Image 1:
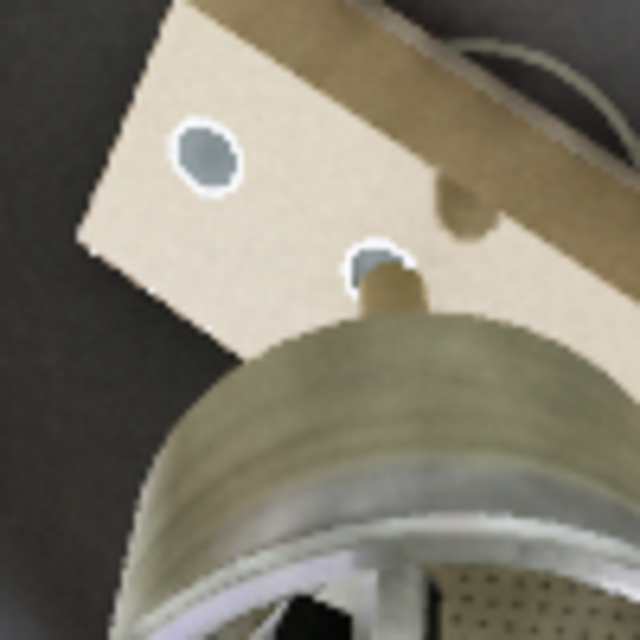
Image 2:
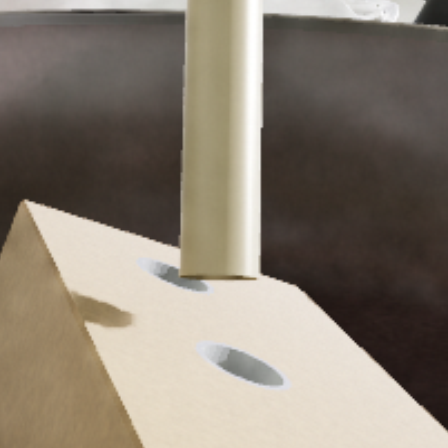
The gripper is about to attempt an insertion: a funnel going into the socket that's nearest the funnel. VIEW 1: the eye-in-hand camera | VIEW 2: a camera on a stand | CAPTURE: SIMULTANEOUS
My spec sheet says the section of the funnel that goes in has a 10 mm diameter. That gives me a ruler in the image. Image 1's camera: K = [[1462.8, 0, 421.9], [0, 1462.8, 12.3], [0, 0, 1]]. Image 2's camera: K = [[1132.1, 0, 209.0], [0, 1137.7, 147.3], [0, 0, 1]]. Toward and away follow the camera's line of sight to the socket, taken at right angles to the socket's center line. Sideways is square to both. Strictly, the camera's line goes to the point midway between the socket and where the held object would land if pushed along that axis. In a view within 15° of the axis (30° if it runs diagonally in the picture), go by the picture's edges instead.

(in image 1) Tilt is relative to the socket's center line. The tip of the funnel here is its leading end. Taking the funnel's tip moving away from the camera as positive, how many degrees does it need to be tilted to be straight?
-18°

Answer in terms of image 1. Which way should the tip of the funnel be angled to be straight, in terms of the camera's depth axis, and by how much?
Toward the camera, 18°

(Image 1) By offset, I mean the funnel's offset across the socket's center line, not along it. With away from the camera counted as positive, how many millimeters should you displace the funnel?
6.5 mm

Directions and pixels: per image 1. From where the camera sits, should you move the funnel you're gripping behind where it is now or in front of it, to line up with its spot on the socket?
Behind

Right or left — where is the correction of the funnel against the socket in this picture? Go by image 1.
Left

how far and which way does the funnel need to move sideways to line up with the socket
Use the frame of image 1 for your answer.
2.4 mm left

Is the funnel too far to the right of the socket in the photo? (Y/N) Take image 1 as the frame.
Y

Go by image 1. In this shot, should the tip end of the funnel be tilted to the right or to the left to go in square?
It should be tilted to the right.
